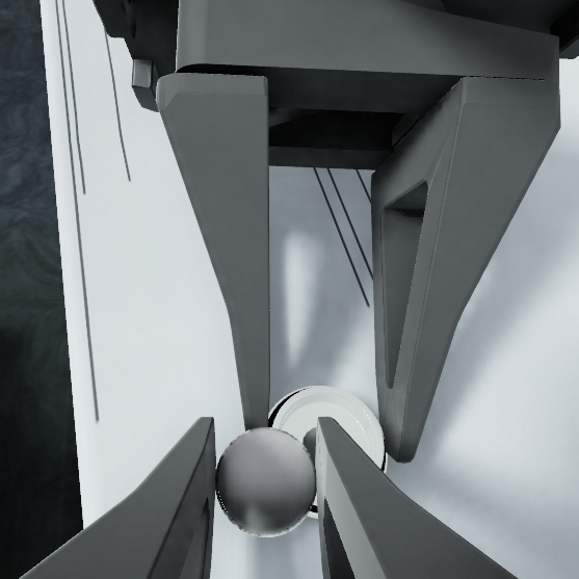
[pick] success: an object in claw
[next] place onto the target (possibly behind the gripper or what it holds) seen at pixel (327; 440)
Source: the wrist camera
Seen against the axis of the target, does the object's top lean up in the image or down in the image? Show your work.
Leading end at (265, 481)
10 mm back along its center line: (266, 476)
If it were straight, that would be at (269, 470)
The difference has a component of 5.2 px down in the image
At about 5.74 px/mm, that's 5.2 / 5.74 = 0.9 mm
Its top leans asin(0.9 / 10) = 5° that way, so its leading end points up in the image
Final answer: Down
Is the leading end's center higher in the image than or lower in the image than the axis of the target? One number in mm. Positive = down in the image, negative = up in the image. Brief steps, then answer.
Leading end at (265, 481), target at (327, 440)
Gap along the axis ≈ 7.5 mm
Pushed straight on, it lands at (263, 488)
Its miss has a component of 48.0 px down in the image
Scale that way ≈ 4.86 px/mm
Offset = 48.0 / 4.86 = 9.9 mm
Final answer: 9.9
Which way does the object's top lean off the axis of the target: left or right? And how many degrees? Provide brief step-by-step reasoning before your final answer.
Leading end at (265, 481)
10 mm back along its center line: (266, 476)
If it were straight, that would be at (269, 470)
The difference has a component of 3.4 px left
At about 5.42 px/mm, that's 3.4 / 5.42 = 0.6 mm
Its top leans asin(0.6 / 10) = 3° that way, so its leading end points right
Final answer: Left, 3°
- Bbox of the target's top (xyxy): [271, 385, 384, 502]
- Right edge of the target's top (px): (384, 441)
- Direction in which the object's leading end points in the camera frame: [0.02, 0.46, 0.89]
